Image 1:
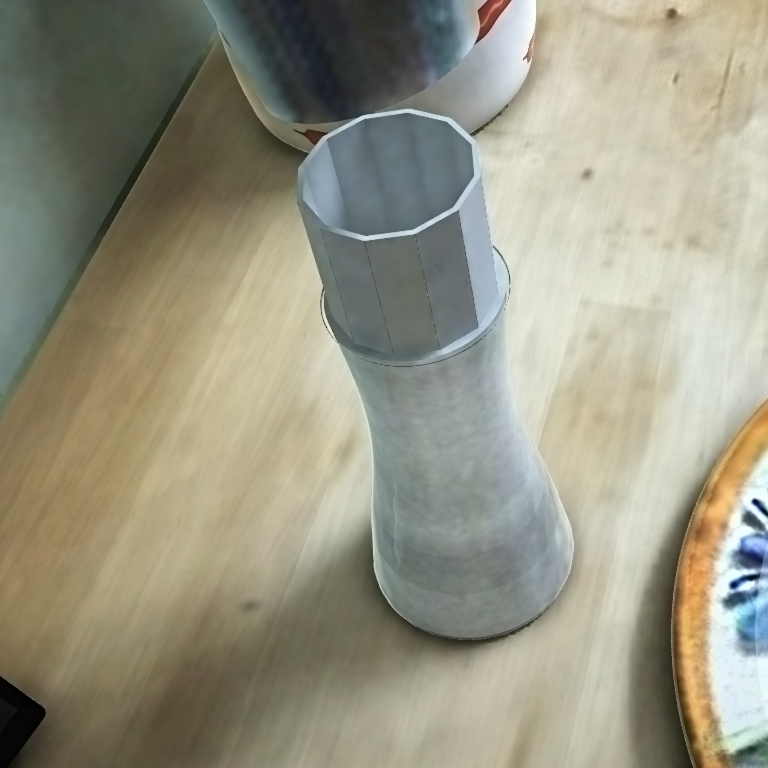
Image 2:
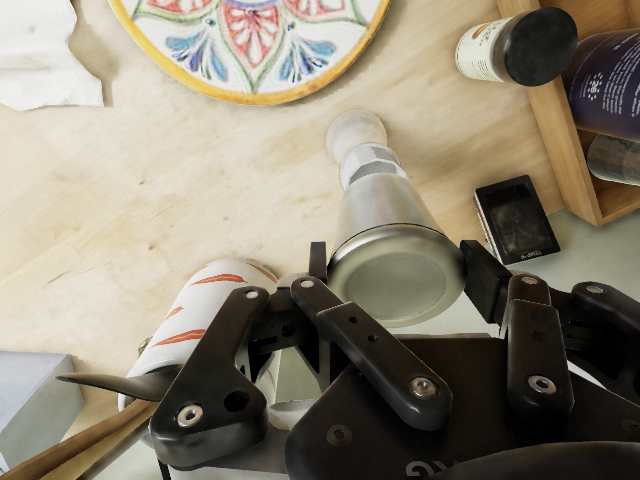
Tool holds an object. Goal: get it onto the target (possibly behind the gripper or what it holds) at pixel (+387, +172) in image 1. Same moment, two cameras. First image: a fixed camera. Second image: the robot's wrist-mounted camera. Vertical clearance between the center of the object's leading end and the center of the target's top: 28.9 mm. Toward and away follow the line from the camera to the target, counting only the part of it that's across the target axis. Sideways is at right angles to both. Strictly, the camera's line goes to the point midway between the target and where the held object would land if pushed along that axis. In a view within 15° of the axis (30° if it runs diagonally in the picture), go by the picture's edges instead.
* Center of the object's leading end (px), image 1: [369, 58]
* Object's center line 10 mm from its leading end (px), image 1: [352, 15]
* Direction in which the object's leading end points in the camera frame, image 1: [0.33, 0.72, 0.61]
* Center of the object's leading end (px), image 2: [379, 208]
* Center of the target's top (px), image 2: [377, 190]
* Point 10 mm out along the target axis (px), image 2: [379, 195]
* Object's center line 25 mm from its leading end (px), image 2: [384, 235]
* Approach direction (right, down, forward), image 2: [0.01, -0.44, 0.90]
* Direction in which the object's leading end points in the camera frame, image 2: [0.01, -0.65, 0.76]
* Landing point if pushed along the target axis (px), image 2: [372, 192]
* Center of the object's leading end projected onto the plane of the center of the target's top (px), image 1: [392, 162]

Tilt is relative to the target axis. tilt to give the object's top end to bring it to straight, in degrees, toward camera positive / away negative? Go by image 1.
+12.2°

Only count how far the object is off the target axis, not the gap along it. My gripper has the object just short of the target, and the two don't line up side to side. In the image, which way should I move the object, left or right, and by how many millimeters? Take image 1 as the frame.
Left, 1.6 mm

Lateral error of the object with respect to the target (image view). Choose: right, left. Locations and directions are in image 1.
Right

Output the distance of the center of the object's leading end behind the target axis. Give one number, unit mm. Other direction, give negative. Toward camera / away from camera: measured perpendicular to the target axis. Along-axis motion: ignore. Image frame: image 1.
2.7

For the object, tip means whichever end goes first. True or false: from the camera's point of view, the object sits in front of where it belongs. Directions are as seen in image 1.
False

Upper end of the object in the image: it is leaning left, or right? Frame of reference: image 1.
left
